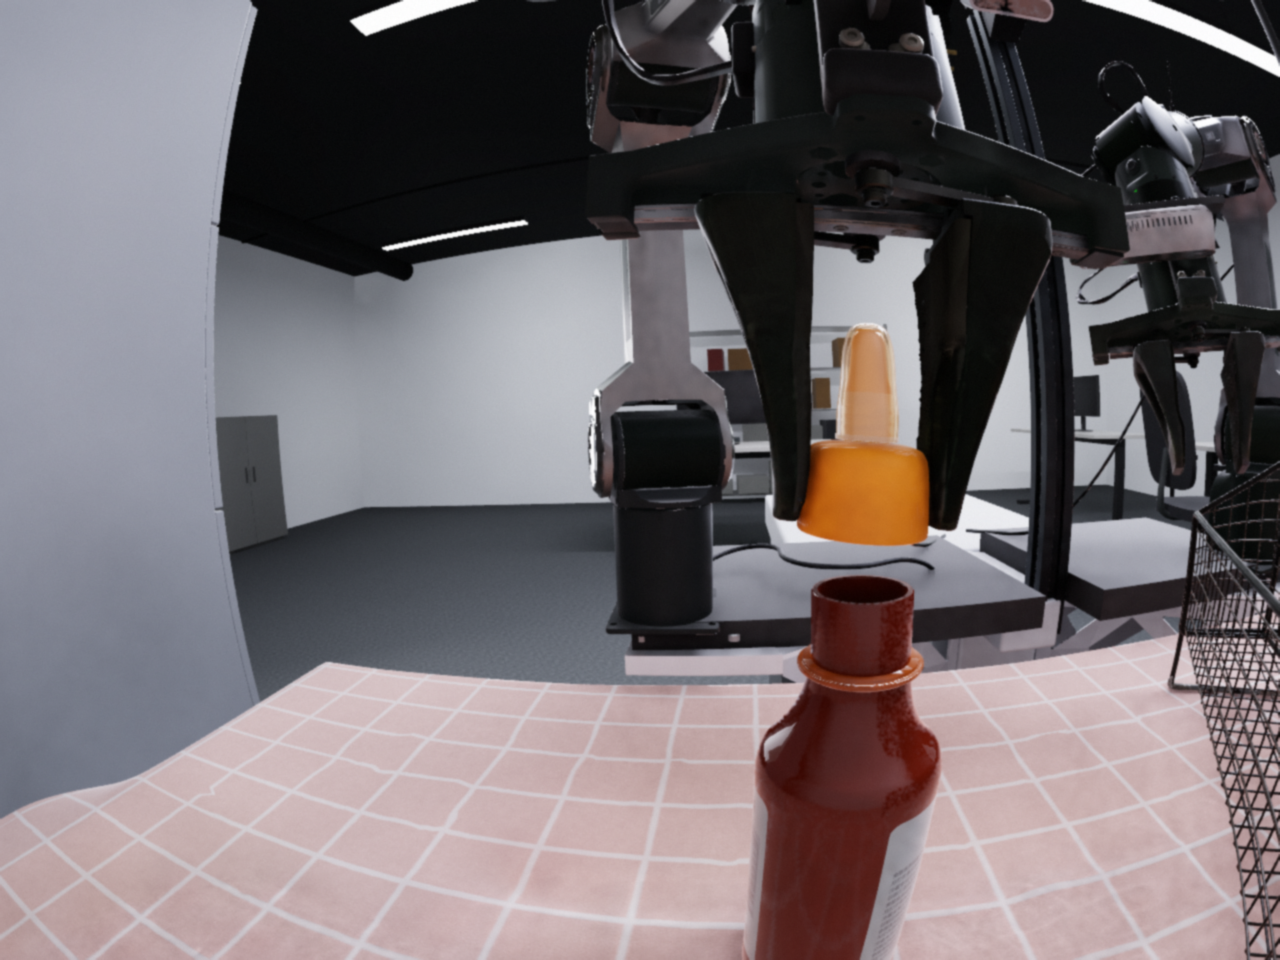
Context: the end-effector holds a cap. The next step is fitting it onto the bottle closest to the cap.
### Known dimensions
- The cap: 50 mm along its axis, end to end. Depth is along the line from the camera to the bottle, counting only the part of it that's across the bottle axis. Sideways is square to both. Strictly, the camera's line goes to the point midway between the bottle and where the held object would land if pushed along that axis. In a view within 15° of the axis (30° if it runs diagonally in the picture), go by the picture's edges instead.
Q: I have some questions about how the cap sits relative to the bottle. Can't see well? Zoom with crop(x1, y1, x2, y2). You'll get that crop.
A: crop(670, 220, 1130, 680)
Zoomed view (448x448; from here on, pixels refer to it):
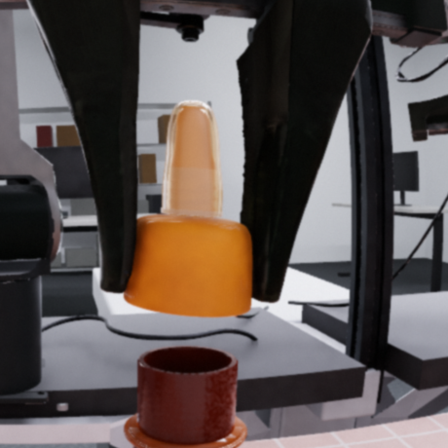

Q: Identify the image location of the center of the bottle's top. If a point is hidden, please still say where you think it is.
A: (187, 358)

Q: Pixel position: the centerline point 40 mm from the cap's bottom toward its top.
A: (196, 140)

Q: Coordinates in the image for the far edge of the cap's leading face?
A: (187, 293)

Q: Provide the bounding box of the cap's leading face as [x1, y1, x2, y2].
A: [123, 292, 250, 317]

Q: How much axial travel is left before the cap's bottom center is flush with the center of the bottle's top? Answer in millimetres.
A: 12.6 mm

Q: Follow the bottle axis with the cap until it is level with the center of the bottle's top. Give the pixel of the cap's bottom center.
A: (185, 352)

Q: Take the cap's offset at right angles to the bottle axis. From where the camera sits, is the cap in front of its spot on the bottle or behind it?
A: behind

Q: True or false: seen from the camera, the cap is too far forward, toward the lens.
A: False

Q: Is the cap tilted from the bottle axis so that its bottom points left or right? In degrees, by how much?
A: left, 5°

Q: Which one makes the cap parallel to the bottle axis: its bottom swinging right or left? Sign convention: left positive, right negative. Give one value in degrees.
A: -5

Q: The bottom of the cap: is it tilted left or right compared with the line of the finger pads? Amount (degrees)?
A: 0°
